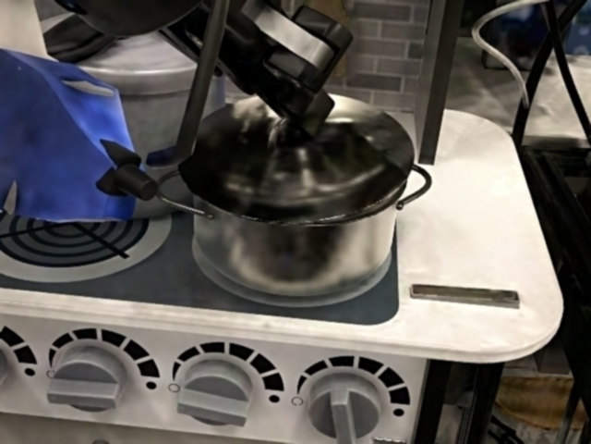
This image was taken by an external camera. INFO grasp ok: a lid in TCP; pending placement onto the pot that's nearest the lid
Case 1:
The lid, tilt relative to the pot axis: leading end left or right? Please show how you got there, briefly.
Leading end at (295, 151)
10 mm back along its center line: (295, 135)
If it were straight, that would be at (296, 134)
The difference has a component of 1.6 px left
At about 1.99 px/mm, that's 1.6 / 1.99 = 0.8 mm
Its tail end leans asin(0.8 / 10) = 5° that way, so its leading end points right
Answer: Right
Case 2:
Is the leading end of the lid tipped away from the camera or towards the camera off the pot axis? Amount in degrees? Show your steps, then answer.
Leading end at (295, 151)
10 mm back along its center line: (295, 135)
If it were straight, that would be at (296, 134)
The difference has a component of 0.8 px towards the camera
At about 0.89 px/mm, that's 0.8 / 0.89 = 0.9 mm
Its tail end leans asin(0.9 / 10) = 5° that way, so its leading end points away from the camera
Answer: Away, 5 degrees
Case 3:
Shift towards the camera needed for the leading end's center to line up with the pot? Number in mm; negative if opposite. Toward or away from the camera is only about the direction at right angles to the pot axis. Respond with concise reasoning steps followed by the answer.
Leading end at (295, 151), pot at (297, 165)
Gap along the axis ≈ 22.0 mm
Pushed straight on, it lands at (293, 189)
Its miss has a component of 24.0 px towards the camera
Scale that way ≈ 0.92 px/mm
Offset = 24.0 / 0.92 = 26.1 mm
Answer: -26.1
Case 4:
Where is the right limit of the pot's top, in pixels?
(407, 172)
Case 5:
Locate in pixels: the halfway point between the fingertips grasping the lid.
(311, 115)
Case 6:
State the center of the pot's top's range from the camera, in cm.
43.4 cm
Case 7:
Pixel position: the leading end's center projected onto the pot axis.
(300, 129)
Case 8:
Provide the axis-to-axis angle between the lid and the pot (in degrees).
7 degrees
